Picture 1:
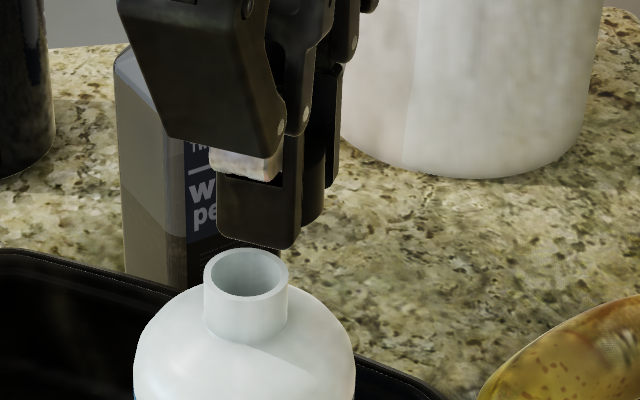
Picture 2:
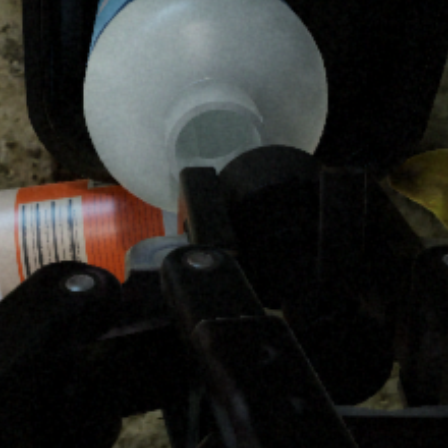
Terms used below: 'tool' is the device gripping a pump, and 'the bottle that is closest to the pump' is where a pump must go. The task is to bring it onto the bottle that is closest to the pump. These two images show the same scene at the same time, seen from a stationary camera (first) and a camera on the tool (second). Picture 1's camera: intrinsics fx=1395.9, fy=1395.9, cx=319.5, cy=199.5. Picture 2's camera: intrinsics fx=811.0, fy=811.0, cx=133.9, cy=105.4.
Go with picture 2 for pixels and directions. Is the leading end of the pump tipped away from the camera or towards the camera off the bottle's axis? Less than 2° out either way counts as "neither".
neither

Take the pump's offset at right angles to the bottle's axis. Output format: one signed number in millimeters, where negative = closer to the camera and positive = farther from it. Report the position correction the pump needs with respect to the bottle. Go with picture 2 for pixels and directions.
-7.7

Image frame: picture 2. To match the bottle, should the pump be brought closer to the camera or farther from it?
Closer

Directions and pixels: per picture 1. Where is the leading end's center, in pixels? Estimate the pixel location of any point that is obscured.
(274, 204)

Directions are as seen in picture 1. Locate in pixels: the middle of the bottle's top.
(246, 273)

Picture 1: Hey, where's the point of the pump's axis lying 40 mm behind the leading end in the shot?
(275, 79)

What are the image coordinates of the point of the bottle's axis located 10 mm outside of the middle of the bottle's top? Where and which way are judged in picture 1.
(246, 245)

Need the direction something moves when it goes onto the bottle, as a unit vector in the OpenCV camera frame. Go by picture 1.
[-0.03, 0.81, 0.58]

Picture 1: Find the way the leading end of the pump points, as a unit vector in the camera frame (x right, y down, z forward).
[-0.02, 0.82, 0.57]

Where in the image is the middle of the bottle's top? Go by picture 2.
(218, 150)

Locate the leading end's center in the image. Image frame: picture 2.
(272, 205)

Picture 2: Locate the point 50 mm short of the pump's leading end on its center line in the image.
(331, 345)

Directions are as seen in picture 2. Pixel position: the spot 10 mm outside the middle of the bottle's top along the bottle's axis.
(223, 167)

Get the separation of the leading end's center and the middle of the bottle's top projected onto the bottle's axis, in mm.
19.1 mm

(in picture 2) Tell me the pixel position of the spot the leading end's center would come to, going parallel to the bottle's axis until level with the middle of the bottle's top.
(258, 169)

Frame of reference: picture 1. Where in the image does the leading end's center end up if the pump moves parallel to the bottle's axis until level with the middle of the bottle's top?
(273, 257)

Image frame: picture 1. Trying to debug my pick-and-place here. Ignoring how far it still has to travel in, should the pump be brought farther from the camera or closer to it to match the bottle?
Closer

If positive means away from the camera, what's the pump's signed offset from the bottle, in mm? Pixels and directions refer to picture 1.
+7.3 mm
